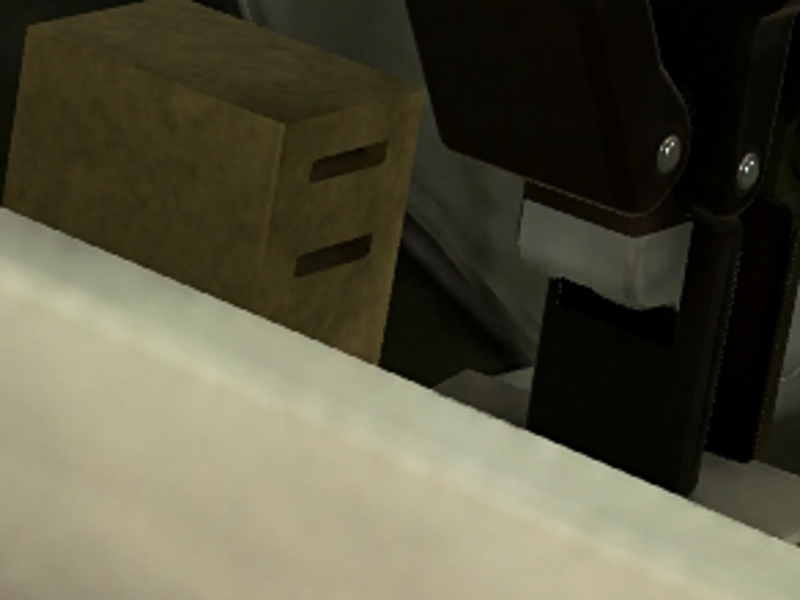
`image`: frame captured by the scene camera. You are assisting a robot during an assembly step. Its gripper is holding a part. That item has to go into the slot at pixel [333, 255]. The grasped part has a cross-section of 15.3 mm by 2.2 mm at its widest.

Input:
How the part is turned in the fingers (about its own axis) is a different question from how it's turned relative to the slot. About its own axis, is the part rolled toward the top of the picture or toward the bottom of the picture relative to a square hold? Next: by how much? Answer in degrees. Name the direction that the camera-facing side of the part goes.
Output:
Down, 7°

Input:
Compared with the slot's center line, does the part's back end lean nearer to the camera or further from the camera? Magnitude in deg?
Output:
Nearer, 1°

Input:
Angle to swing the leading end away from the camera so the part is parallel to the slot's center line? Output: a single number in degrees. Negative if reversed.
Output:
-1

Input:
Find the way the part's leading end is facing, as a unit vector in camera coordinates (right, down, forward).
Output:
[-0.79, -0.27, 0.56]

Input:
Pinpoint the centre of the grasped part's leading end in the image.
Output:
(439, 387)

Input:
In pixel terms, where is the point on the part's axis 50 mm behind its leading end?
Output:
(776, 509)

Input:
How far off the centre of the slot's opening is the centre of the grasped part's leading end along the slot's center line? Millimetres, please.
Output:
21.0 mm

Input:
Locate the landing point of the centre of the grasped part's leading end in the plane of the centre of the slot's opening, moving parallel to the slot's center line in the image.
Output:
(308, 333)

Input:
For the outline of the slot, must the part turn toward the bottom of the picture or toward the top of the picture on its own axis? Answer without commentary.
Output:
Up

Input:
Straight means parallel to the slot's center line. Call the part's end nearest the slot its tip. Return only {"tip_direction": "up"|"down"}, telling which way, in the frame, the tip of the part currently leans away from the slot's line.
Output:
{"tip_direction": "down"}

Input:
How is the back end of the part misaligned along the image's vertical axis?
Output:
Tilted up

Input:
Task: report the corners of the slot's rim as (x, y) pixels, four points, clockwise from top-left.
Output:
(297, 254), (373, 232), (369, 256), (292, 279)
